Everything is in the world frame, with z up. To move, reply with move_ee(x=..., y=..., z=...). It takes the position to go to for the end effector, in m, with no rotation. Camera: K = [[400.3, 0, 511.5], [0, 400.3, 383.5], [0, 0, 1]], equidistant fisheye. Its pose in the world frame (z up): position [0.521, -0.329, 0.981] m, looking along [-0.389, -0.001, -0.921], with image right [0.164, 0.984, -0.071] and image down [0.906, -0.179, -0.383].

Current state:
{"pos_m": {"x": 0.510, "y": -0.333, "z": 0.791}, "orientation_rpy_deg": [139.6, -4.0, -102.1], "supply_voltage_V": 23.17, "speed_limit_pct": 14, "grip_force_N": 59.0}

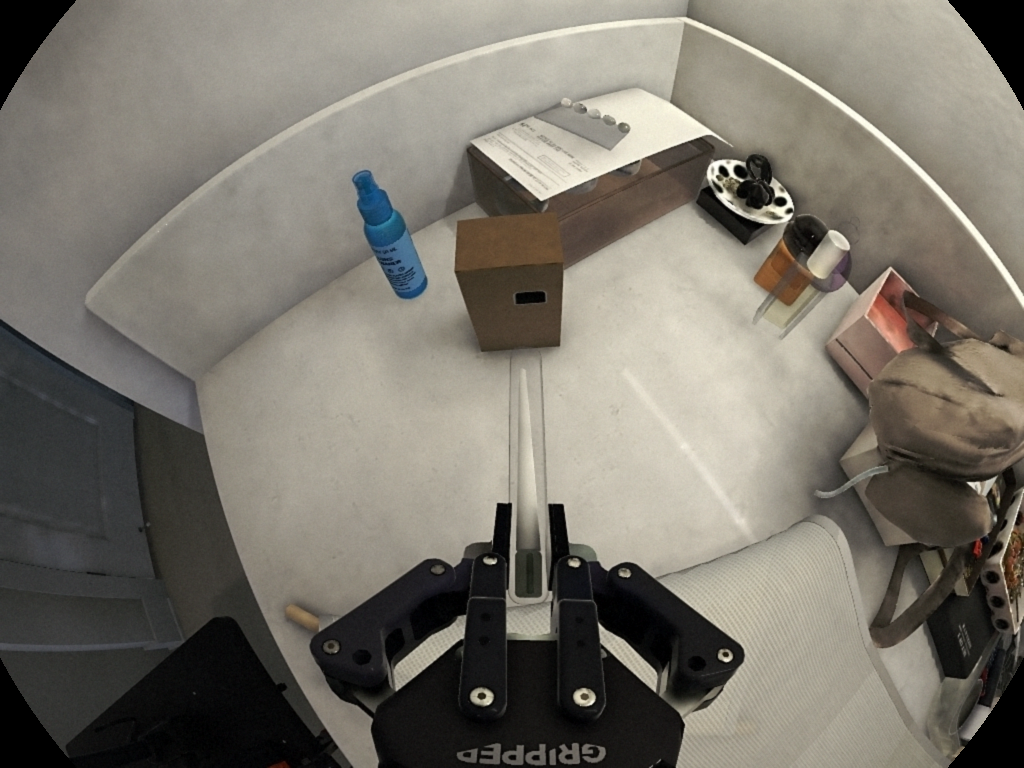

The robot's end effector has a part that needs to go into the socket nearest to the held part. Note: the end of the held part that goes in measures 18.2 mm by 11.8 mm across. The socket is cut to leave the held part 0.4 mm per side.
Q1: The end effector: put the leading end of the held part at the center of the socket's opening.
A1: move_ee(x=0.479, y=-0.324, z=0.799)
